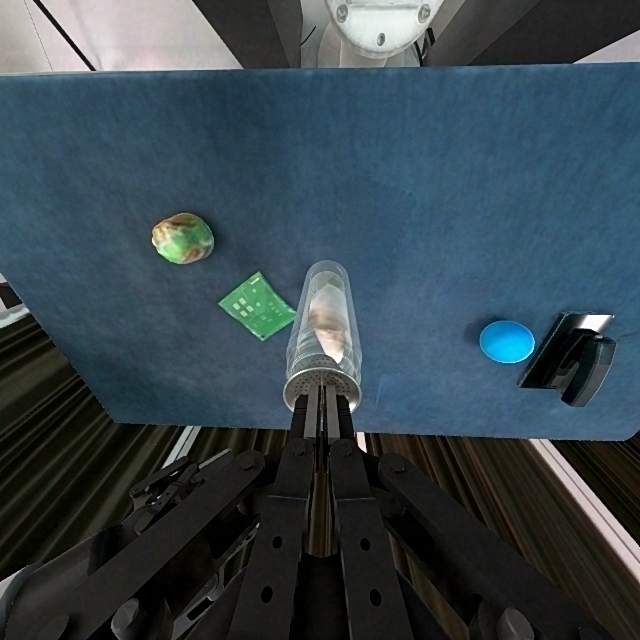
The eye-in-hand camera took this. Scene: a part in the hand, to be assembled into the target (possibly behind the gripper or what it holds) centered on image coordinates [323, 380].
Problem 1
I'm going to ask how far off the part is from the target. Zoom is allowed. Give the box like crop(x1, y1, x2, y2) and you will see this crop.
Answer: crop(230, 290, 380, 440)
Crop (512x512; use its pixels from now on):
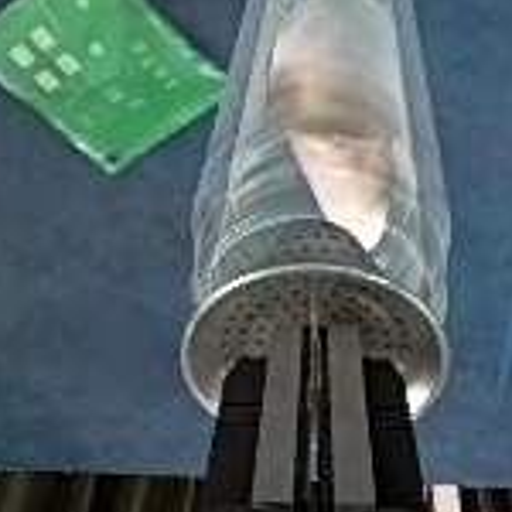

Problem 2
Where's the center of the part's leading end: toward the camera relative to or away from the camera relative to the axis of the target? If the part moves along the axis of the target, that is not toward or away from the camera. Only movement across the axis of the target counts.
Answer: Toward

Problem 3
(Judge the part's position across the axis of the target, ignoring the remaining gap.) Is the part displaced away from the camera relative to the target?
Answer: No

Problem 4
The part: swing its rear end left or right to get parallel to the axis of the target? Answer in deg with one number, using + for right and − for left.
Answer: -1

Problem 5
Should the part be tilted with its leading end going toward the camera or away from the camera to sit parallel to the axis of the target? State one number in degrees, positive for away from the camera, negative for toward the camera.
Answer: 0

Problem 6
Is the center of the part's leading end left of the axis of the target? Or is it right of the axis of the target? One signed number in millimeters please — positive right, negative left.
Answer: -0.7
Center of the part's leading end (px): (316, 258)
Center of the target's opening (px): (317, 308)
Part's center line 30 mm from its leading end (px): (314, 379)
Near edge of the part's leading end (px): (318, 218)
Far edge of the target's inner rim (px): (314, 384)
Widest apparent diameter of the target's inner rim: 228 px
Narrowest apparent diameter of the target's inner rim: 164 px
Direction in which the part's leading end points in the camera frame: [0.02, -0.51, 0.86]
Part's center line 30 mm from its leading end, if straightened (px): (310, 380)
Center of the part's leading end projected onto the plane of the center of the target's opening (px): (316, 253)
